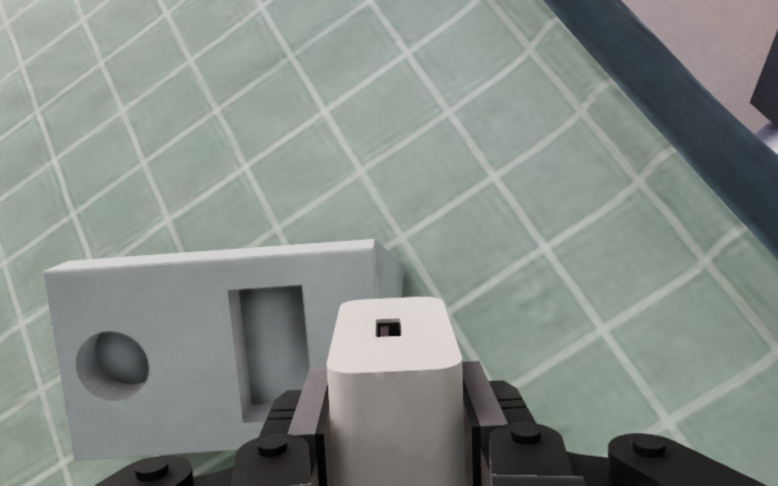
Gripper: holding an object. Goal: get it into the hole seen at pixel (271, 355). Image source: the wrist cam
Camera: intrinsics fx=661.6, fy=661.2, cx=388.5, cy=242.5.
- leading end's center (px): [395, 388]
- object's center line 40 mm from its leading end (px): [399, 467]
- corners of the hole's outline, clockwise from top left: [227, 290], [301, 284], [314, 418], [242, 423]
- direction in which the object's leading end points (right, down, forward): [-0.01, -0.18, 0.98]
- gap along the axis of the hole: 61.5 mm
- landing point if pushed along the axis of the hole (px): [393, 321]

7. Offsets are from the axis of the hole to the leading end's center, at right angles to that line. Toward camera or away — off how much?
23.5 mm toward the camera.

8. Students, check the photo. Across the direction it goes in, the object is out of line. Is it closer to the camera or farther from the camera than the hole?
Closer

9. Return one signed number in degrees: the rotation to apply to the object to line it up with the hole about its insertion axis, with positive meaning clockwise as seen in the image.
-1.6

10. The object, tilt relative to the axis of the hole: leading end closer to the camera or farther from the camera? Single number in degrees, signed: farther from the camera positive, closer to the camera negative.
-0.6

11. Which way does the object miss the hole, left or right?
right

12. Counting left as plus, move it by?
38.6 mm
